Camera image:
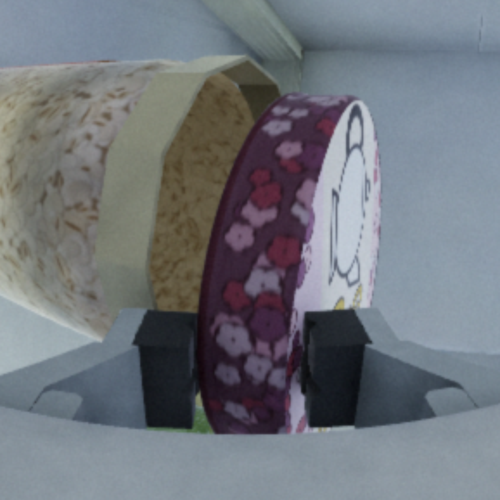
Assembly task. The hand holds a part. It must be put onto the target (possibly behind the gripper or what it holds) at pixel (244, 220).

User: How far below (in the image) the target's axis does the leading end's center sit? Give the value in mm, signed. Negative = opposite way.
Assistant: 14
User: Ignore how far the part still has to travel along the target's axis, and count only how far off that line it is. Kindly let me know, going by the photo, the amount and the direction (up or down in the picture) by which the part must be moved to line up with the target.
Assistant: Up, 14 mm
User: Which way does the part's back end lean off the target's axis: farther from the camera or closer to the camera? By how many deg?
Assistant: Closer, 1°
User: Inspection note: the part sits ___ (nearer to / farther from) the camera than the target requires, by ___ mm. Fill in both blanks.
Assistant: Farther from, 5 mm
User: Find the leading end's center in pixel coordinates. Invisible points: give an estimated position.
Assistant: [288, 273]
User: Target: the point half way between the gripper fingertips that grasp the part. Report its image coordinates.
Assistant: [249, 340]
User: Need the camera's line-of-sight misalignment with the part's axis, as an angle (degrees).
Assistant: 72°
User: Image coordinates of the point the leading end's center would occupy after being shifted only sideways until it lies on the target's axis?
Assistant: [290, 226]
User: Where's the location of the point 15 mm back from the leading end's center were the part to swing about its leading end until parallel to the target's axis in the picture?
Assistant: [338, 281]
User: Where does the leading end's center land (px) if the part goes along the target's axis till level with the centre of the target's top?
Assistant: [243, 266]
